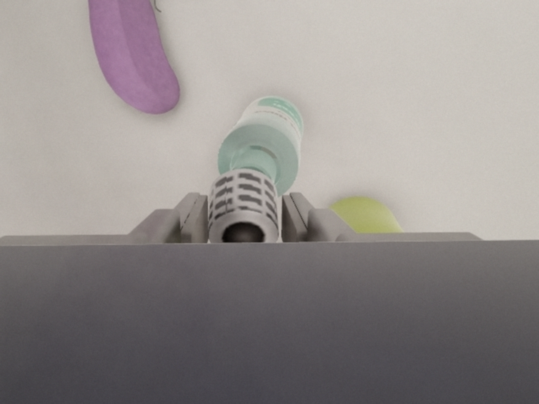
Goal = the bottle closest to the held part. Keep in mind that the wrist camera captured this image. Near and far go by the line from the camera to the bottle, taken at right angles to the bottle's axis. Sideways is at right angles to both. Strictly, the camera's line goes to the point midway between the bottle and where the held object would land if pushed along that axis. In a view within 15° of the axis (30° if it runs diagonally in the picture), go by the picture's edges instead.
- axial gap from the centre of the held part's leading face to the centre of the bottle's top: 12.0 mm
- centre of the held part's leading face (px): [243, 196]

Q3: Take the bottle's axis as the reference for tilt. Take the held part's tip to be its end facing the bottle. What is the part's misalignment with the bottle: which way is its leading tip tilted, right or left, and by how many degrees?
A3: Left, 14 degrees

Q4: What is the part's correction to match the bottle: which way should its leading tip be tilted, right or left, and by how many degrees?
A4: Right, 14 degrees
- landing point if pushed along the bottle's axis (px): [247, 186]
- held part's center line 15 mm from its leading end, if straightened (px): [237, 211]
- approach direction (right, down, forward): [0.09, -0.39, 0.92]

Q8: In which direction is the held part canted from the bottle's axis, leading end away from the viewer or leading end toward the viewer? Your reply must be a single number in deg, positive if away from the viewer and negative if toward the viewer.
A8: -13
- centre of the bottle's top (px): [249, 185]

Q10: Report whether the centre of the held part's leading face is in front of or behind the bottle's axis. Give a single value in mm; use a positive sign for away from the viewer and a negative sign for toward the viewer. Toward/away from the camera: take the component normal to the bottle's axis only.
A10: 0.6
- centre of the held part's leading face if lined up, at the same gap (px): [245, 196]

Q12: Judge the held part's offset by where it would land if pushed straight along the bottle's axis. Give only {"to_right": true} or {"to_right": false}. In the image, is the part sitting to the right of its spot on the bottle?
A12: {"to_right": false}

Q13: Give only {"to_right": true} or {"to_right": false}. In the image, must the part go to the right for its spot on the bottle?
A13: {"to_right": true}
